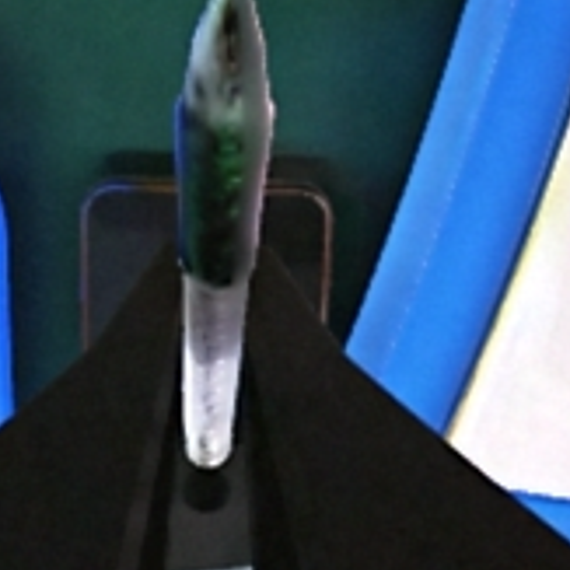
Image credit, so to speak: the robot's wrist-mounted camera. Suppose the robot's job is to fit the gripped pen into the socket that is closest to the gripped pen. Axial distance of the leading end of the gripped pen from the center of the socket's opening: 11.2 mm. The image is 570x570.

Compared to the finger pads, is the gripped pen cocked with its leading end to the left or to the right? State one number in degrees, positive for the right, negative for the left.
0

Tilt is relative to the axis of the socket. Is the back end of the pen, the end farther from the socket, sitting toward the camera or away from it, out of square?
Toward the camera

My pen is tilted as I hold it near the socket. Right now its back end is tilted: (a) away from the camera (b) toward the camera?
b

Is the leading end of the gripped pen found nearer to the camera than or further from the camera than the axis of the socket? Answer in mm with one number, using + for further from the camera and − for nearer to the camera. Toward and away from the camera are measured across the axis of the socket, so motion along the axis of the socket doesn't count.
4.8
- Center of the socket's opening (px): [205, 490]
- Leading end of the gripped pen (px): [207, 448]
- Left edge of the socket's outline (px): [179, 488]
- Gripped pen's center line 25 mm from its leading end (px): [209, 409]
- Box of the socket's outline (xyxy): [179, 468, 231, 512]
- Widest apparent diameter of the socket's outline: 52 px
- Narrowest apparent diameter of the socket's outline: 44 px
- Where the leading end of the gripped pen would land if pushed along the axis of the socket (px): [206, 471]
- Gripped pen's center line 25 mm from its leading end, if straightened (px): [211, 385]
